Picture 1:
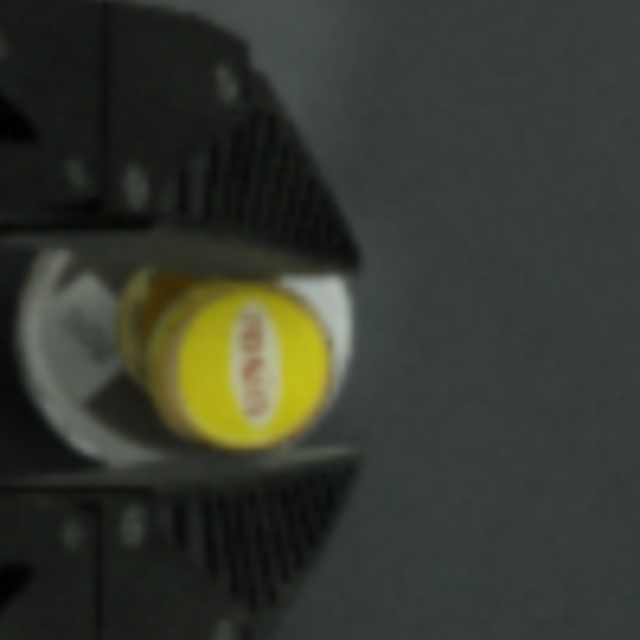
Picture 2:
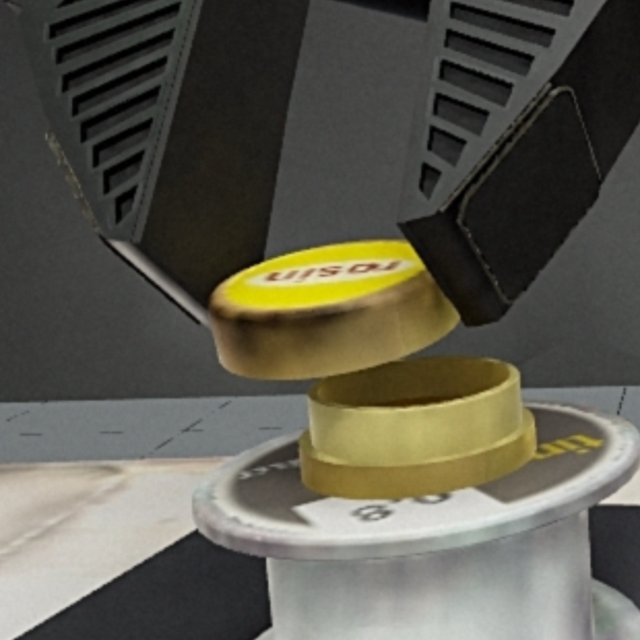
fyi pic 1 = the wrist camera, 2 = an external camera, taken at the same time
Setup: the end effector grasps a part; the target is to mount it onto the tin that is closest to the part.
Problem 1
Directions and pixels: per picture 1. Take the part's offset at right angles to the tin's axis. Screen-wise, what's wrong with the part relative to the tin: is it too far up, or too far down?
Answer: It's too far down on the screen.
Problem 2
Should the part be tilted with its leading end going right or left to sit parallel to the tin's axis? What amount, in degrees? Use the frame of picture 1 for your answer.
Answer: 9° right
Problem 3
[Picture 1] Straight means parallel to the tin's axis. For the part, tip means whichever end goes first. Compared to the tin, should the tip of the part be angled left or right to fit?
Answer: Right.
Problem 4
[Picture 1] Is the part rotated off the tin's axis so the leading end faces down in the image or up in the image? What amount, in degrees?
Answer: 2° up
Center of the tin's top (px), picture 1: (215, 321)
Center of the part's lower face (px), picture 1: (236, 365)
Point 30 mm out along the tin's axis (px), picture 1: (254, 304)
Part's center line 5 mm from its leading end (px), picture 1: (247, 364)
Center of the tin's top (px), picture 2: (415, 379)
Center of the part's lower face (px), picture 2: (343, 330)
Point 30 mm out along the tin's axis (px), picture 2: (398, 148)
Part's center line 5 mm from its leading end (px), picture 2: (336, 294)
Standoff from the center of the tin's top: 7 mm
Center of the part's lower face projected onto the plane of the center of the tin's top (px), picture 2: (348, 384)
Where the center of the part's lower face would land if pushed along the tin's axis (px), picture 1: (227, 367)
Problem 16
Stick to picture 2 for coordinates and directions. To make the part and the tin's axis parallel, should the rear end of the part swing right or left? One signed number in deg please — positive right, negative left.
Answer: 6
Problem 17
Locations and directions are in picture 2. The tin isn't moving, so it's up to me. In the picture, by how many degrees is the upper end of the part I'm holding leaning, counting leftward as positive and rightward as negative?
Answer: 6°
